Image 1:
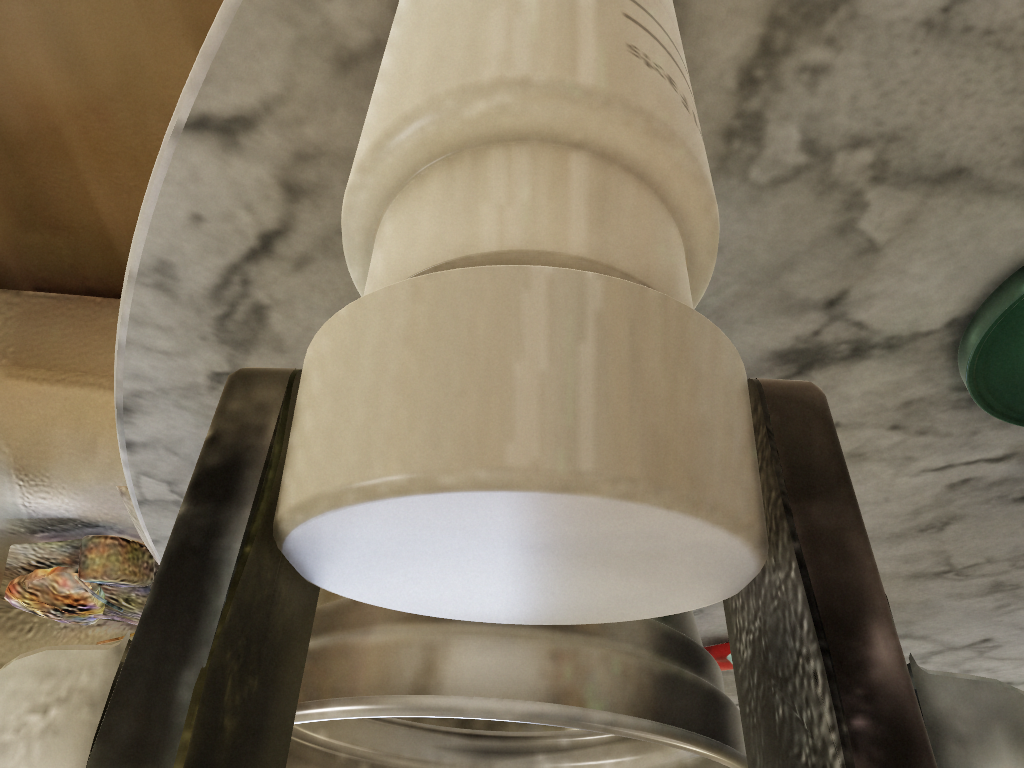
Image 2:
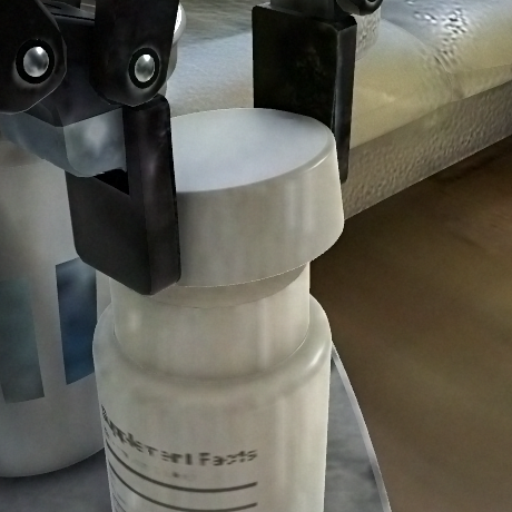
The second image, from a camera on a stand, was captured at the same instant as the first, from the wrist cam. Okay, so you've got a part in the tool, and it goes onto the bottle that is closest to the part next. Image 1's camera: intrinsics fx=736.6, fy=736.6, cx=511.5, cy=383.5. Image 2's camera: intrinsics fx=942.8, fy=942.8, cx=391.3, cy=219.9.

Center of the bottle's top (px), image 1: [526, 387]
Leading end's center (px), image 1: [524, 400]
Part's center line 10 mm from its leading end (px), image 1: [522, 489]
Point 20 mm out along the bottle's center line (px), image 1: [521, 542]
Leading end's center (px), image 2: [230, 231]
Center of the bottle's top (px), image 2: [209, 248]
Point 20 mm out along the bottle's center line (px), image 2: [207, 162]
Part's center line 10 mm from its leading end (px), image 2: [222, 186]
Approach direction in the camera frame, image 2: [-0.07, 0.85, 0.52]
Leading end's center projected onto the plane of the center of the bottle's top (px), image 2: [230, 258]
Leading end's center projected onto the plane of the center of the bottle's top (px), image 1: [526, 355]

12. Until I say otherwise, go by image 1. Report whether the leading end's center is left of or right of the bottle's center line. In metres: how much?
0.000 m

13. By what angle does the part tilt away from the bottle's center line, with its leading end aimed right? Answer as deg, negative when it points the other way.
0

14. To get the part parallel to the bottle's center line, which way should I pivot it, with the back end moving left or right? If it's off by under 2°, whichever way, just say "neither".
neither

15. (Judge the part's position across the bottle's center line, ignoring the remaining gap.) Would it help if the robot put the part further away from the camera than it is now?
Yes

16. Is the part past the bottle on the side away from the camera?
No

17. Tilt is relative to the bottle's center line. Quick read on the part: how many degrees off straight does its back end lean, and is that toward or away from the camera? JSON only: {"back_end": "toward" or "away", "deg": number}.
{"back_end": "away", "deg": 10}

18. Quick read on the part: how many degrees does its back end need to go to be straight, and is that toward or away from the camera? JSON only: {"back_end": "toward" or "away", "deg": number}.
{"back_end": "toward", "deg": 10}

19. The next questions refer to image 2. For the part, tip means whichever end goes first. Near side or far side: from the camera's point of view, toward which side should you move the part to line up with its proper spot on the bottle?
Far side

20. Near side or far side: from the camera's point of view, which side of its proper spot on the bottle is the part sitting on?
Near side

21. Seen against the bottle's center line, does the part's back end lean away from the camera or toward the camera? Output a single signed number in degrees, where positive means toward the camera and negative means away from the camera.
-7
